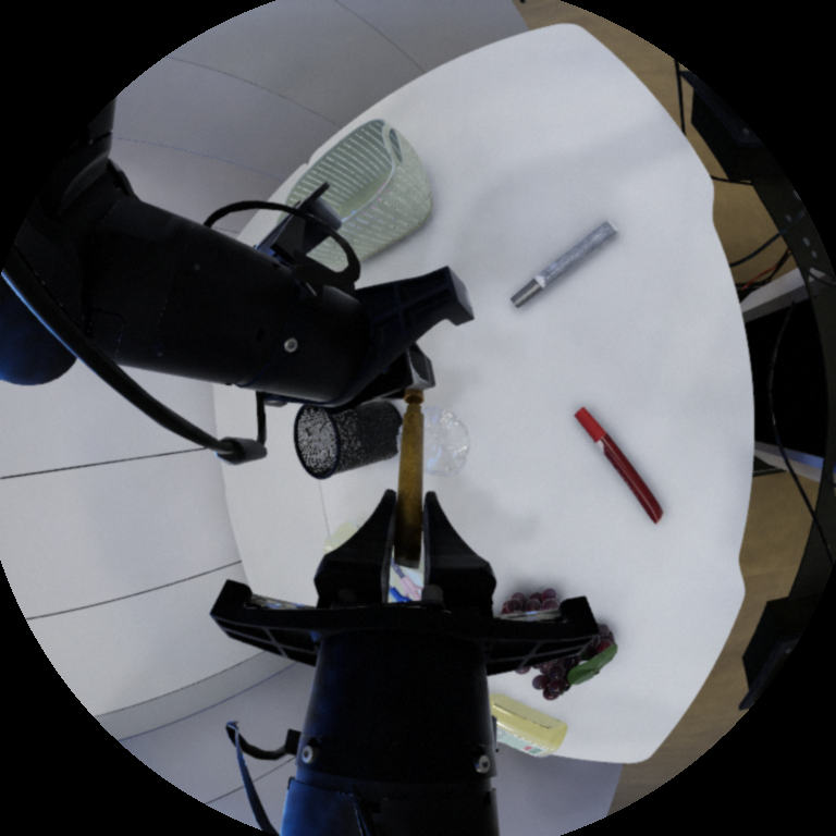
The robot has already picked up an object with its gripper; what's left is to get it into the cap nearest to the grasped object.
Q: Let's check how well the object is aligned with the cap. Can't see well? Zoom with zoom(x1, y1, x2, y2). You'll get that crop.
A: zoom(350, 370, 460, 480)
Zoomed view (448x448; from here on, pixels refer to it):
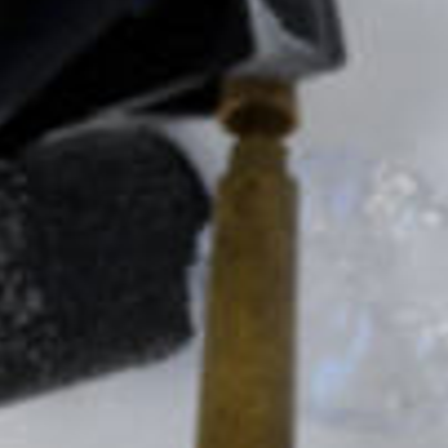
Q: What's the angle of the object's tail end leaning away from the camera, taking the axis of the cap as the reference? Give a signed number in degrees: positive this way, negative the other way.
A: -10
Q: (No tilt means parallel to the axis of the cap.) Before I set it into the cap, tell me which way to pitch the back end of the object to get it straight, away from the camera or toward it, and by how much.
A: Away from the camera by 10°
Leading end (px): [260, 132]
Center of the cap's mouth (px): [258, 121]
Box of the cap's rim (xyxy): [224, 102, 292, 139]
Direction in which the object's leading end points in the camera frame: [0.03, -0.77, 0.64]
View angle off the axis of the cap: 57 degrees
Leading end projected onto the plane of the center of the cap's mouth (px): [261, 120]
